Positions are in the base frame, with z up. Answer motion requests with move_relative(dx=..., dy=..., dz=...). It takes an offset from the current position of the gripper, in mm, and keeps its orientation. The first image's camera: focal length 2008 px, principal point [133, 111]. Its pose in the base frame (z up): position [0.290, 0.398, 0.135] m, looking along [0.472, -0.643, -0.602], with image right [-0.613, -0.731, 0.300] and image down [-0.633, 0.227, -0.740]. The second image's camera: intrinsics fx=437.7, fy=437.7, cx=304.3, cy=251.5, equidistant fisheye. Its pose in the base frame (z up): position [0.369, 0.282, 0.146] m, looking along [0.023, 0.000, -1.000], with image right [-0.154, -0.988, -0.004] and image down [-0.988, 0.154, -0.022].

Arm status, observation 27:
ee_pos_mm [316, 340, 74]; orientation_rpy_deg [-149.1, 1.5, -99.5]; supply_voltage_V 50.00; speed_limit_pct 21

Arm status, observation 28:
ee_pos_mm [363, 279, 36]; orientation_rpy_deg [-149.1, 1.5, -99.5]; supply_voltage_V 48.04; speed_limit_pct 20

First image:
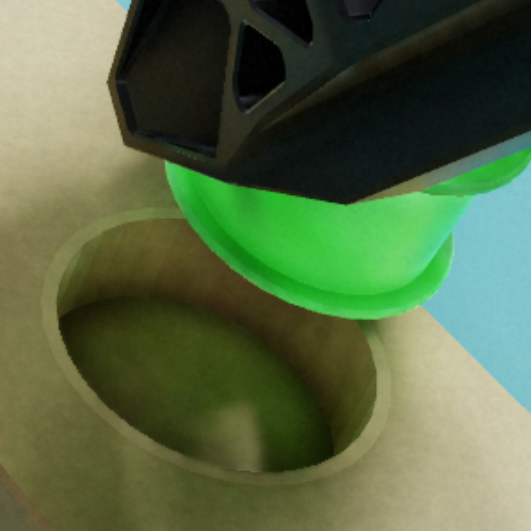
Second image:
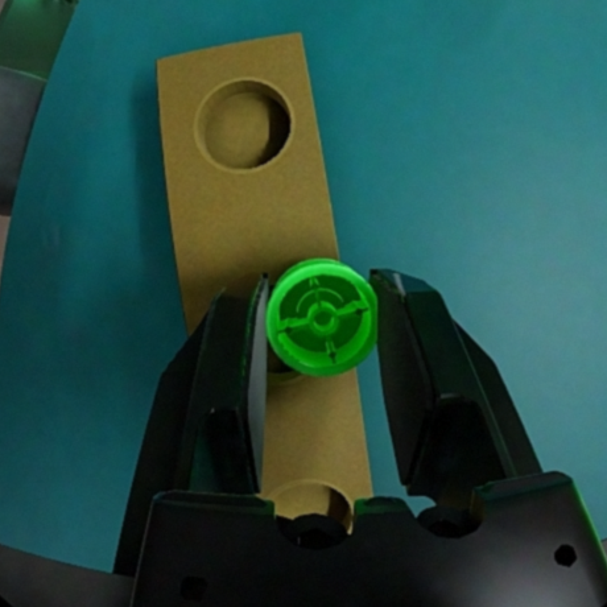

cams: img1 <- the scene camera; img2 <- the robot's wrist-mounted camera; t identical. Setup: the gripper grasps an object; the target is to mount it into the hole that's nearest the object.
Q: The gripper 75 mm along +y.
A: move_relative(dx=0, dy=75, dz=0)
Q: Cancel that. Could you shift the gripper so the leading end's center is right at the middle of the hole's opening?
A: move_relative(dx=-6, dy=13, dz=-6)
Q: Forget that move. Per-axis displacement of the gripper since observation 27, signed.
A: [47, -61, -38]
